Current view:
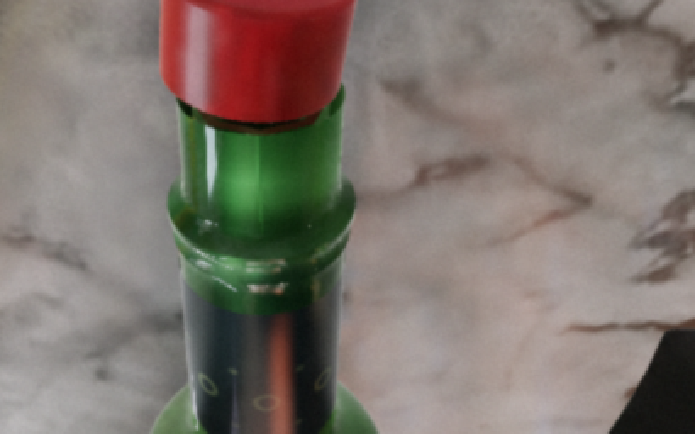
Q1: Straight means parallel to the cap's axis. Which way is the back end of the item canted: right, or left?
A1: It's canted right.
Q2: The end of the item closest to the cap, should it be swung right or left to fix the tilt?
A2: It should be swung right.
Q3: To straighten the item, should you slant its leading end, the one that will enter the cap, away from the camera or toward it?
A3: toward
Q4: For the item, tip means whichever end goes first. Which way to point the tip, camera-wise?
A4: Toward the camera.
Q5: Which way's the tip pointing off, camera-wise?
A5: Away from the camera.
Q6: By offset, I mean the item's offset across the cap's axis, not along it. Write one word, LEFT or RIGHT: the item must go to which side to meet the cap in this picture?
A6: LEFT
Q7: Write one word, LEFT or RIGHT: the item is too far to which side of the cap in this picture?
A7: RIGHT
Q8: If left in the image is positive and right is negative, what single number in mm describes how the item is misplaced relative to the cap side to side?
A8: -1.5 mm
